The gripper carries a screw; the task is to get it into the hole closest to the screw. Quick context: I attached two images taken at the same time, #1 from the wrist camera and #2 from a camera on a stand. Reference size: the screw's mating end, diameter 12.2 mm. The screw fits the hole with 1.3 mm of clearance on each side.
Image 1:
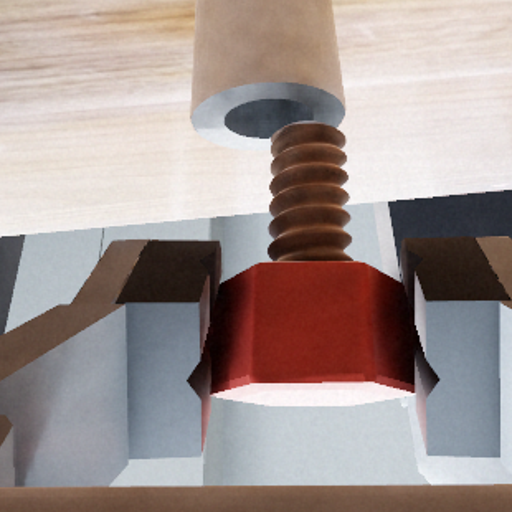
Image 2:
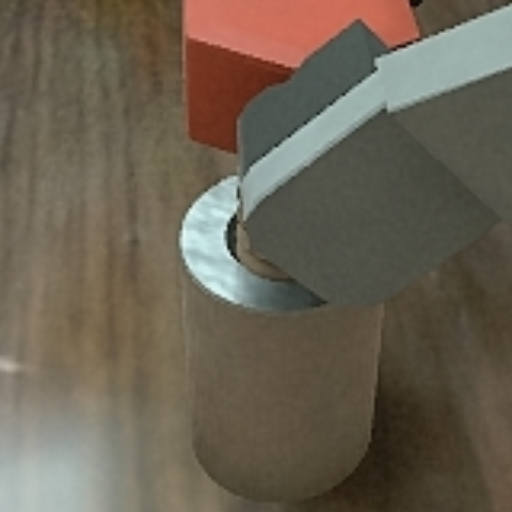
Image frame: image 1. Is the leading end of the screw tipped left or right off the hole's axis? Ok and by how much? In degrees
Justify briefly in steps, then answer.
Leading end at [308, 134]
30 mm back along its center line: [311, 356]
If it were straight, that would be at [327, 356]
The difference has a component of 16.3 px left
At about 7.78 px/mm, that's 16.3 / 7.78 = 2.1 mm
Its tail end leans asin(2.1 / 30) = 4° that way, so its leading end points right
So: 4 degrees right
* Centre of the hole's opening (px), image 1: [269, 119]
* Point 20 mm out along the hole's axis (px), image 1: [274, 251]
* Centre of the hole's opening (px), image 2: [286, 234]
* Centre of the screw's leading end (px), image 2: [288, 253]
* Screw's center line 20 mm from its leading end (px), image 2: [295, 115]
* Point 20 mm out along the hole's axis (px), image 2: [288, 108]
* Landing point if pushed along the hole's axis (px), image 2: [288, 271]
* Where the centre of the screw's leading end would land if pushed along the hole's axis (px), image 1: [307, 117]
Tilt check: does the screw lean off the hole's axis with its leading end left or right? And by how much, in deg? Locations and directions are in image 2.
1 degree left
